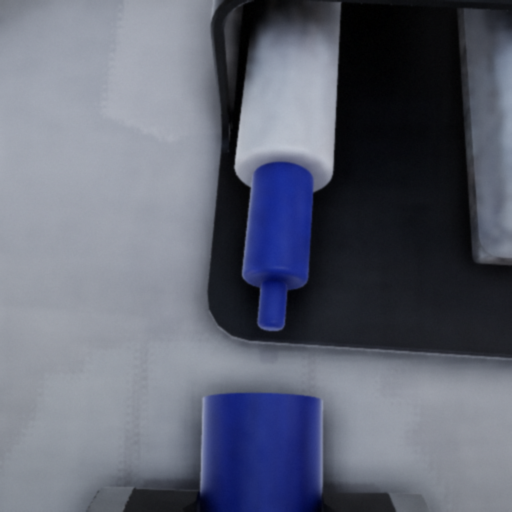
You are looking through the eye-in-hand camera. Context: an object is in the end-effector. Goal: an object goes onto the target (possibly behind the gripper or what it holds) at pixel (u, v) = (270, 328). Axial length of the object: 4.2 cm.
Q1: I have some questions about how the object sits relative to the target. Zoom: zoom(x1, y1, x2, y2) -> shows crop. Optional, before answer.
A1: zoom(50, 212, 350, 512)
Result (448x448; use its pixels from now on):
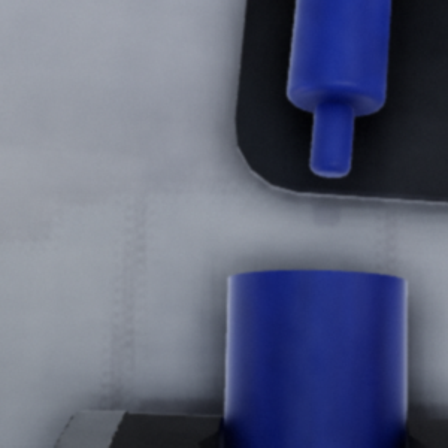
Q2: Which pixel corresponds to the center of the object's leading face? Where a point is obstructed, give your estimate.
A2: [317, 280]
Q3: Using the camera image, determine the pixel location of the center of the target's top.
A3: [329, 174]
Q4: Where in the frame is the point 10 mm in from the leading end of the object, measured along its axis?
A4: [316, 380]
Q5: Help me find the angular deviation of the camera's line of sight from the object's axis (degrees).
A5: 84
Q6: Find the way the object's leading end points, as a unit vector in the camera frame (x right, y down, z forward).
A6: [0.02, -0.94, 0.35]
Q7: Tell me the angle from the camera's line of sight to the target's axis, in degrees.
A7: 77
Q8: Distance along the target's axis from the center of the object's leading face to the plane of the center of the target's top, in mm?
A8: 10.9 mm
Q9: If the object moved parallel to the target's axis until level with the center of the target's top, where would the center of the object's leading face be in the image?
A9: [324, 180]
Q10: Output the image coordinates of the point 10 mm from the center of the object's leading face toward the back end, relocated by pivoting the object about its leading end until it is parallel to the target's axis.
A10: [310, 380]
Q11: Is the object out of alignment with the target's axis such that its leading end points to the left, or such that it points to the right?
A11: Left
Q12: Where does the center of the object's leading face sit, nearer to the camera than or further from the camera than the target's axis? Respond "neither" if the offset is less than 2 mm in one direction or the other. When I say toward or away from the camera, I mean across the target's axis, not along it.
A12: Further
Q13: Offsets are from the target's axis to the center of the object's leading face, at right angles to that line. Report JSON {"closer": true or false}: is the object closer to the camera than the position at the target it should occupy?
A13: {"closer": false}
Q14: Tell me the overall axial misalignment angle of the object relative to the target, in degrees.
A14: 3
